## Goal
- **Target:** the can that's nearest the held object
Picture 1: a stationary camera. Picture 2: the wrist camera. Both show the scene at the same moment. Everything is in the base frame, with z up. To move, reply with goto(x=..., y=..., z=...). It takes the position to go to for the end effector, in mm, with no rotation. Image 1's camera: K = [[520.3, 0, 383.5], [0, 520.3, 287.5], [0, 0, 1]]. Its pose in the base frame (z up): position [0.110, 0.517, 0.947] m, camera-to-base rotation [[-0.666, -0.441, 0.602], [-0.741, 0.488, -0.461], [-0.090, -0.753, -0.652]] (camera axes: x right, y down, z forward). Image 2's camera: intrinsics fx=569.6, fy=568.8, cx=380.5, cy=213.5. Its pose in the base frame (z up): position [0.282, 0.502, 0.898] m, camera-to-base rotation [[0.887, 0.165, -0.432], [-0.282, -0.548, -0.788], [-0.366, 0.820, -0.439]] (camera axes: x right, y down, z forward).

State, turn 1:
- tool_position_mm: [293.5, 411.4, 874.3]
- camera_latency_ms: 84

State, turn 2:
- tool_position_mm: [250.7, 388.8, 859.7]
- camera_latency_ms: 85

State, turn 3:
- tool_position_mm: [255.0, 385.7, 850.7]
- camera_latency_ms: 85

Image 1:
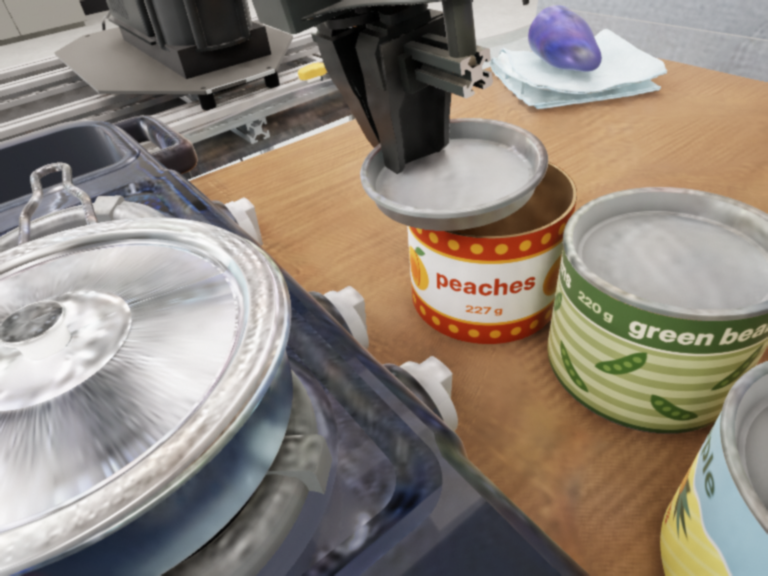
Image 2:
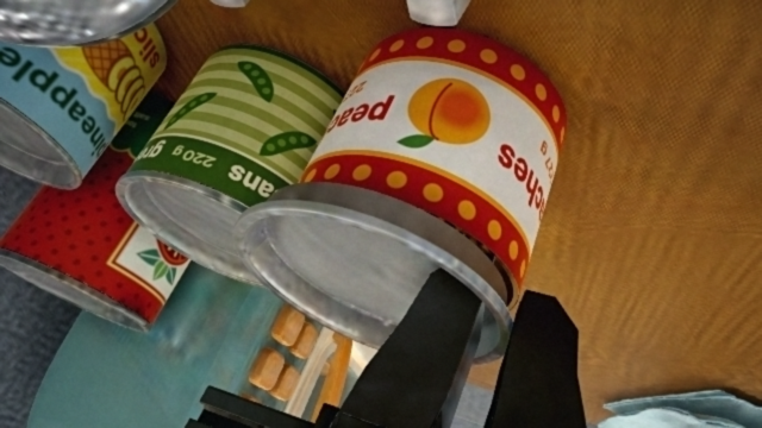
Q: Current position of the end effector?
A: [255.0, 385.7, 850.7]

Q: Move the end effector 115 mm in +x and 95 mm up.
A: goto(x=370.0, y=385.7, z=945.7)

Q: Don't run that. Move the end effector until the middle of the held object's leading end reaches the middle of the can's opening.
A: goto(x=250.9, y=369.4, z=841.5)
